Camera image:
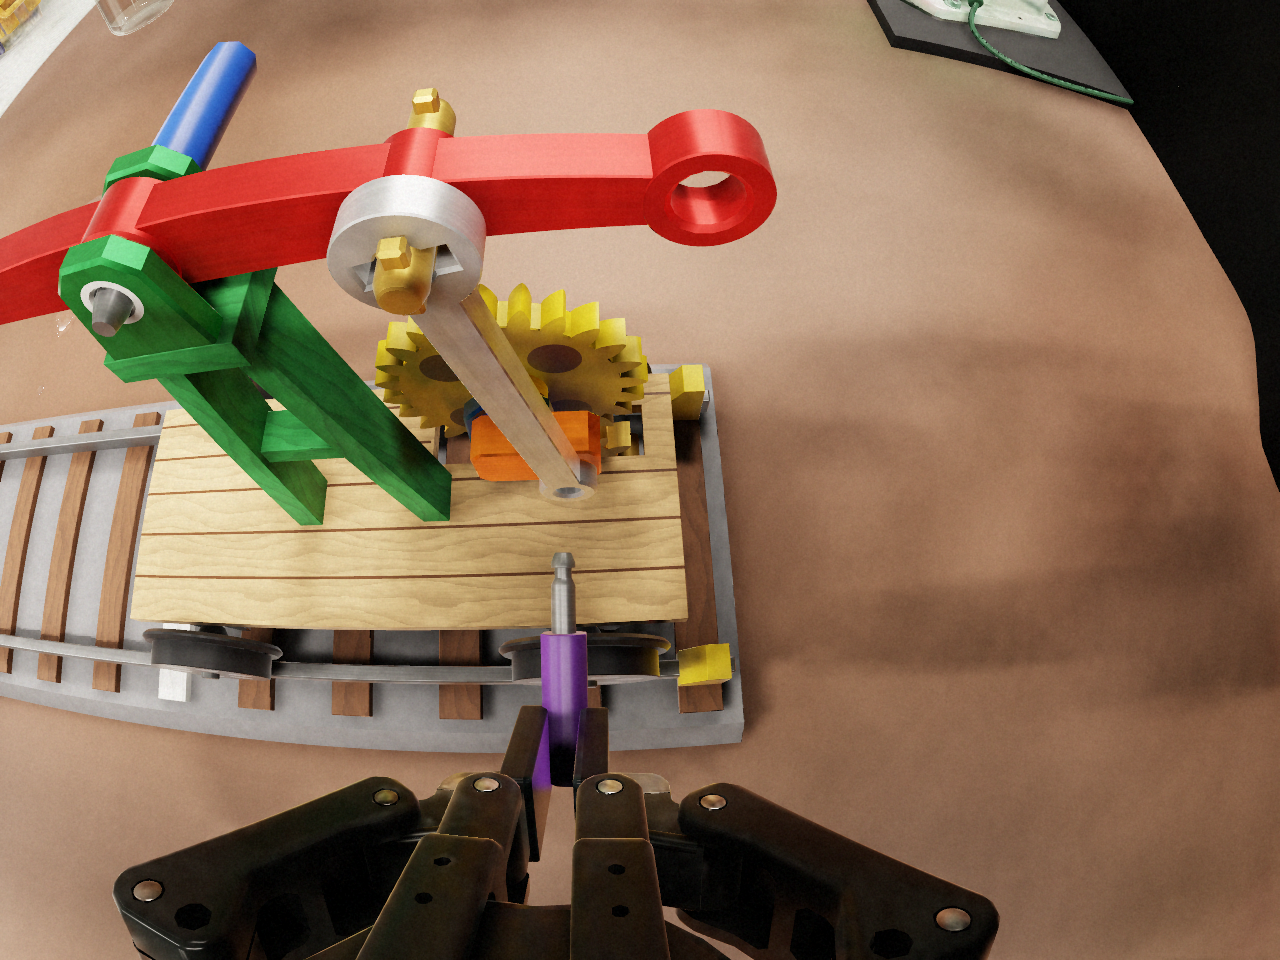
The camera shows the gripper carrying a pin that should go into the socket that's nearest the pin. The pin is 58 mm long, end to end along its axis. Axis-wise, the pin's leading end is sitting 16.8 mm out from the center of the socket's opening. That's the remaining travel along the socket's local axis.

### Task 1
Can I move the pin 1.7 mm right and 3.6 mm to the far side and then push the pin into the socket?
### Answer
No. Swing the pin's back end 13° to the near side, pivoting on its leading end. Then make that move, and guide it straight in.
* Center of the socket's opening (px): (568, 492)
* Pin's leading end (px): (563, 552)
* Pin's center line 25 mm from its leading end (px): (564, 654)
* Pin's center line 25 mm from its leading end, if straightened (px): (566, 654)
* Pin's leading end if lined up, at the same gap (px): (570, 555)
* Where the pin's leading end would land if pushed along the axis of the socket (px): (561, 488)
